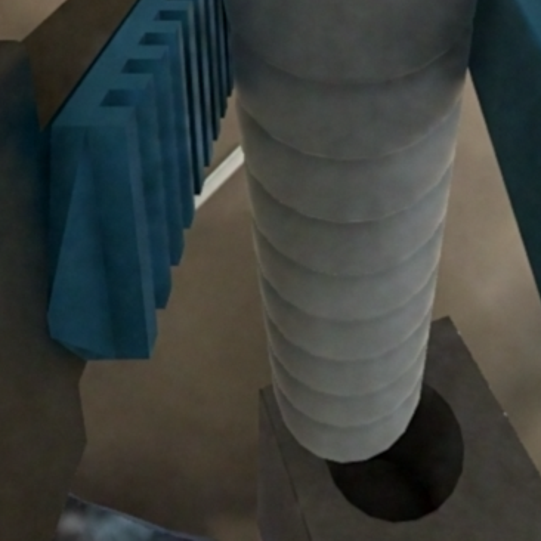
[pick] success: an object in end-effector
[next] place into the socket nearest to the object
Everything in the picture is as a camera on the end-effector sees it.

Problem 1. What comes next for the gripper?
Tilt the object's tail end 3° right and 7° to the far side, pivoting on its leading end. Shift the object 10.2 mm right and 2.5 mm to the far side. Then guide it straight in.
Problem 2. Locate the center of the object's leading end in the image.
(348, 383)
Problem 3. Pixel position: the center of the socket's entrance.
(394, 442)
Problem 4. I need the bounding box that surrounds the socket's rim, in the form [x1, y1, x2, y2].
[324, 373, 463, 522]
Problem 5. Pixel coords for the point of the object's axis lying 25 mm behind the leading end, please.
(348, 314)
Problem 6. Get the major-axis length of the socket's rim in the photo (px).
151
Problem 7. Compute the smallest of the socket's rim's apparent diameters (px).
138
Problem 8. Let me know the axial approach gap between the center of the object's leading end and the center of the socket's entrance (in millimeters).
21.2
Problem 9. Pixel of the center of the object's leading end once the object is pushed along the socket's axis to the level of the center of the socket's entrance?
(340, 444)
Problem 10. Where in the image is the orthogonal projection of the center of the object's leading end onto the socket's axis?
(406, 381)
